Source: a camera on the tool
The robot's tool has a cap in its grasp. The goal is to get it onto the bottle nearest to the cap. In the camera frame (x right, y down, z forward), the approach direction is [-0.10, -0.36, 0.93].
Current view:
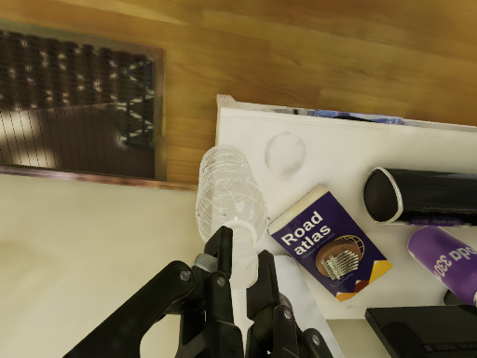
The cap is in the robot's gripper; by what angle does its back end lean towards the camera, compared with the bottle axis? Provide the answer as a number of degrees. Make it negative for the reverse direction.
-11
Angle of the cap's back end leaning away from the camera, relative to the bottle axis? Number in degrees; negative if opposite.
11
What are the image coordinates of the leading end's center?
(235, 258)
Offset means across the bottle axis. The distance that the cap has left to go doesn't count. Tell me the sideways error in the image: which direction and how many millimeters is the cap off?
Left, 2.2 mm
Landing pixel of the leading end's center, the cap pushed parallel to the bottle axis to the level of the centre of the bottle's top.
(233, 243)
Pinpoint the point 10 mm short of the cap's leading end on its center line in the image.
(234, 271)
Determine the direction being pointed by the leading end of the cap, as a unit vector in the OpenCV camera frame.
[0.06, -0.54, 0.84]
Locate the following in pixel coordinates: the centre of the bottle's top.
(237, 249)
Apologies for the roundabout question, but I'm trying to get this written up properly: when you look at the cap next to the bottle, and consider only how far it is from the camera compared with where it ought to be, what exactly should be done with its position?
Move it farther from the camera
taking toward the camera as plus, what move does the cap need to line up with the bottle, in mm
-5.6 mm
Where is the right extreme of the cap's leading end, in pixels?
(258, 257)
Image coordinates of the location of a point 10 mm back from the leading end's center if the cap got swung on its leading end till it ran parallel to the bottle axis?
(236, 268)
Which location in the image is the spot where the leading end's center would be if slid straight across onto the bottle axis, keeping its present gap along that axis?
(239, 264)
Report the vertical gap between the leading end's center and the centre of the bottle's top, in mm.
16.0 mm
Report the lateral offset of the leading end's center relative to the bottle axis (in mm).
6.0 mm
